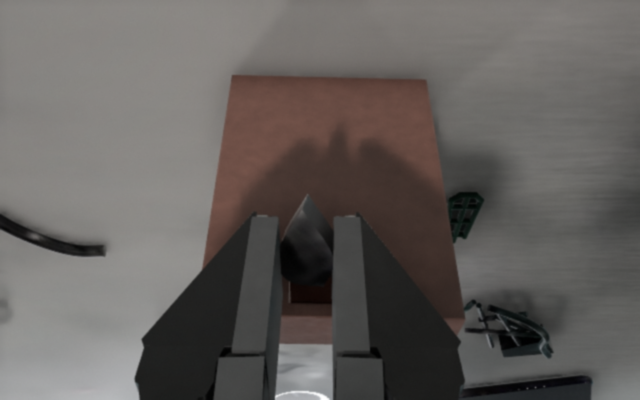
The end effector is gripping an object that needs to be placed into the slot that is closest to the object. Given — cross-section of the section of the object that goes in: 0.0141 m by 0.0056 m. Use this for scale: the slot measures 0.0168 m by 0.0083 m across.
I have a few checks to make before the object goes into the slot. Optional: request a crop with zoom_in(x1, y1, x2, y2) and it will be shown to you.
zoom_in(200, 150, 390, 340)
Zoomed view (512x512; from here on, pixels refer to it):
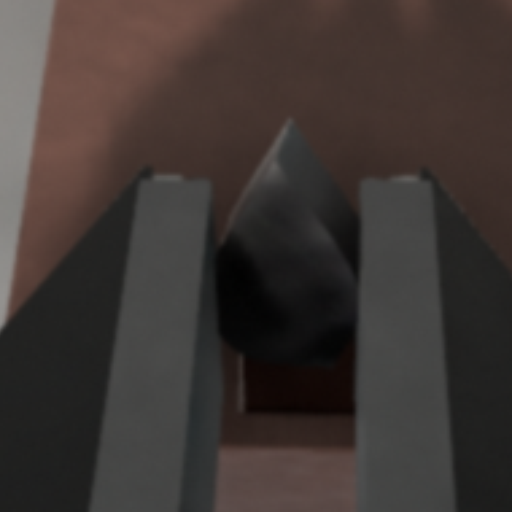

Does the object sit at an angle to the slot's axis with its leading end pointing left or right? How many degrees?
0.0°

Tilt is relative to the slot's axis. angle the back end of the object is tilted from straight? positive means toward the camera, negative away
-12.4°

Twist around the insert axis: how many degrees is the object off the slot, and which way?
11.7°, clockwise

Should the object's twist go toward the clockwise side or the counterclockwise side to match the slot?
counterclockwise

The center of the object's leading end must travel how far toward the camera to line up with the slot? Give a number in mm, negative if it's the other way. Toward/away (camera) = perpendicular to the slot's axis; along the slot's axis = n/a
-3.1

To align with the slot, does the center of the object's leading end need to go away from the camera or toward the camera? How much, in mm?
3.1 mm away

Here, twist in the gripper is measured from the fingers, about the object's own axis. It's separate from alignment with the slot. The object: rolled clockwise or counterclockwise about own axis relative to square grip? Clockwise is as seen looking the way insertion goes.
clockwise
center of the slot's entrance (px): (323, 377)
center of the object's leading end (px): (287, 344)
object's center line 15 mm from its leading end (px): (289, 228)
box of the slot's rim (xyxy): [238, 339, 407, 415]
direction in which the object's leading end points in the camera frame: [-0.03, 0.76, 0.65]
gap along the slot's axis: 12.0 mm
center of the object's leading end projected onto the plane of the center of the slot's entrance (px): (286, 403)
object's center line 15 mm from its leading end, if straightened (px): (288, 257)
